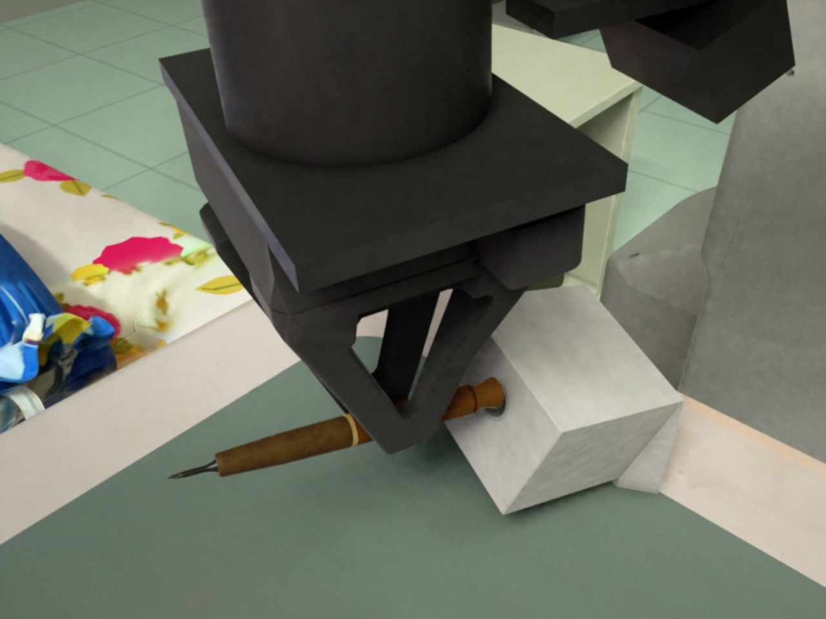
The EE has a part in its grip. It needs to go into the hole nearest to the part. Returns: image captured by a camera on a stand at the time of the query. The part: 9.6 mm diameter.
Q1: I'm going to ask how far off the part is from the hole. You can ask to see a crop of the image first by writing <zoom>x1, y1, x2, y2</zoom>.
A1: <zoom>430, 310, 570, 450</zoom>
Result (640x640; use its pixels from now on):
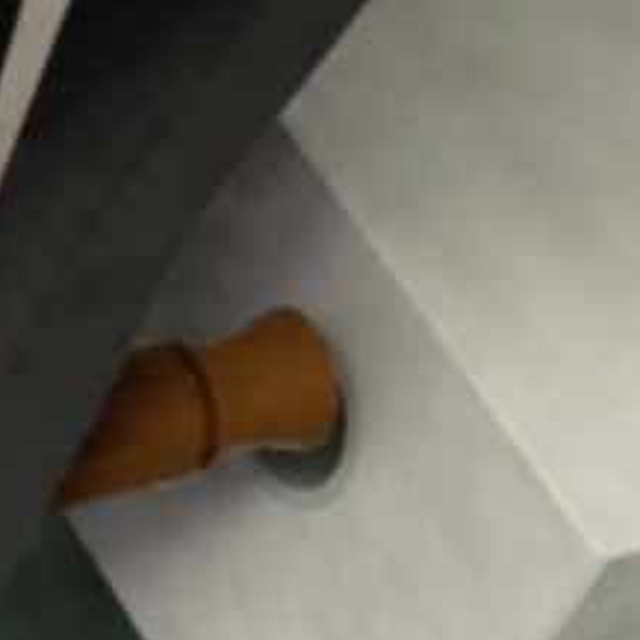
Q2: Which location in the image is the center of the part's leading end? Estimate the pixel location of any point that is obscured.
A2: [304, 373]
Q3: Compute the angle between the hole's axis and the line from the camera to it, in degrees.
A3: 51.0
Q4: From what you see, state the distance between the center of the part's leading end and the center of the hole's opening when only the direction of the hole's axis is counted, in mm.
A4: 4.7
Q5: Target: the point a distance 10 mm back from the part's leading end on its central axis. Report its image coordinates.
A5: [172, 408]
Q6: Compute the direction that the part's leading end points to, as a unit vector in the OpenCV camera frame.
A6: [0.90, -0.19, 0.40]
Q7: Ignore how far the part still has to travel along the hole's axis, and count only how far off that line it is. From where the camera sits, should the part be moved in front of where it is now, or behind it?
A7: behind
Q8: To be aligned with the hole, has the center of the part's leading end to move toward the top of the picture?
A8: no
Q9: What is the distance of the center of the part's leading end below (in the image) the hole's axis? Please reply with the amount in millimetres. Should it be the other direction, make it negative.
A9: -2.2
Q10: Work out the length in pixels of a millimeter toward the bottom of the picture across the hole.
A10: 14.7
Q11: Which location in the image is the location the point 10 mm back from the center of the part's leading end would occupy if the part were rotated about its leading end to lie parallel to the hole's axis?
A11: [187, 398]
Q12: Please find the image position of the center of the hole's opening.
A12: [292, 409]
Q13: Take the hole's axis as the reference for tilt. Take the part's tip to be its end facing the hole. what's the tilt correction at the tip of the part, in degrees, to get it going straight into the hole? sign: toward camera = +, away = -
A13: -11.6°
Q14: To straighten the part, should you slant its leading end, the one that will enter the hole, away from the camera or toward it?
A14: away
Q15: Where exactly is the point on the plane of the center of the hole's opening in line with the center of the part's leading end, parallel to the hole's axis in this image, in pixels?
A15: [358, 362]
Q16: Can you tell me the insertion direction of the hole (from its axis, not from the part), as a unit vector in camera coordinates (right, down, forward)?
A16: [0.82, -0.10, 0.57]
